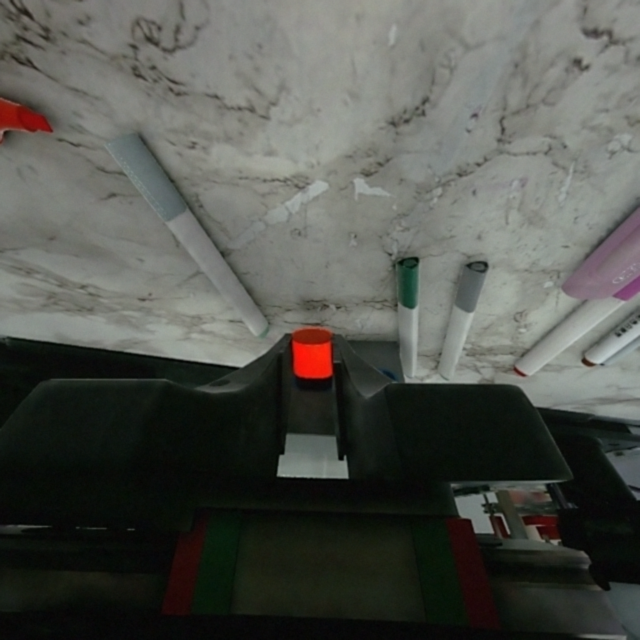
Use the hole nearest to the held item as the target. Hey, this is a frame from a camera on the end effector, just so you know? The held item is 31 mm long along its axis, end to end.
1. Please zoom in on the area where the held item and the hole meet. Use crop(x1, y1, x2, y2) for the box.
crop(270, 320, 370, 420)
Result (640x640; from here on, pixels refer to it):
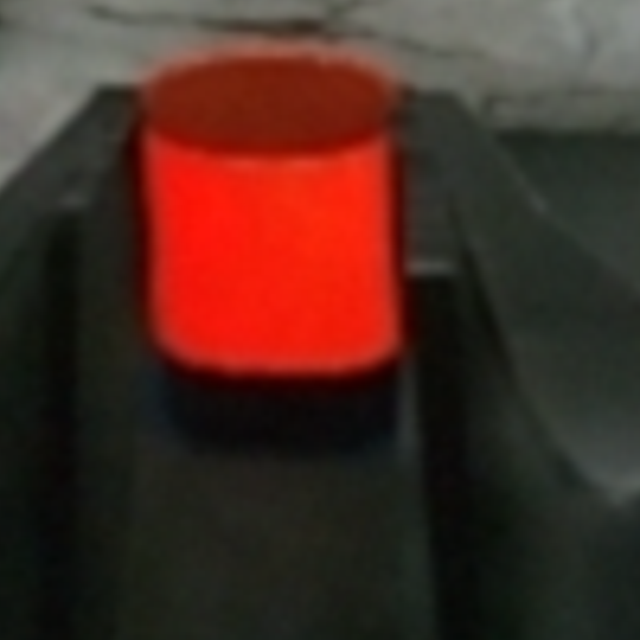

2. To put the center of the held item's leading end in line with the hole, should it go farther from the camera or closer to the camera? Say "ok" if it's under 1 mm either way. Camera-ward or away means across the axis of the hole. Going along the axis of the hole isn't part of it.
Closer

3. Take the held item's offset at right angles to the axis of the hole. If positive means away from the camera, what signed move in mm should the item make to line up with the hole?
-3.5 mm

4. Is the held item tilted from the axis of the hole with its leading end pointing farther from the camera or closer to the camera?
Closer

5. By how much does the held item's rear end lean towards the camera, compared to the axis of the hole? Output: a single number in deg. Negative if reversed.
-7

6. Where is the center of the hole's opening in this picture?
(286, 376)

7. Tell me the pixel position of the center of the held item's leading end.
(282, 306)

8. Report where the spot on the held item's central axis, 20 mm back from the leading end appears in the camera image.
(274, 179)

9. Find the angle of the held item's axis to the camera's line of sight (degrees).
38

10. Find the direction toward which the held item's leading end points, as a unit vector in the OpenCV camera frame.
[0.03, 0.76, 0.65]

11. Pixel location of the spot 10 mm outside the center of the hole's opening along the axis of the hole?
(281, 330)

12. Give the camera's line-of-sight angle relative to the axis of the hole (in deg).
29

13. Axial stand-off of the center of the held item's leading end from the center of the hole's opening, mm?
8.7 mm

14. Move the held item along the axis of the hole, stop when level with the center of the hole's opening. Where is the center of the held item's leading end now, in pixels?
(286, 348)

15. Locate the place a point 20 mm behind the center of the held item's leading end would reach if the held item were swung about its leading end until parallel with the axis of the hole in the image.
(273, 198)
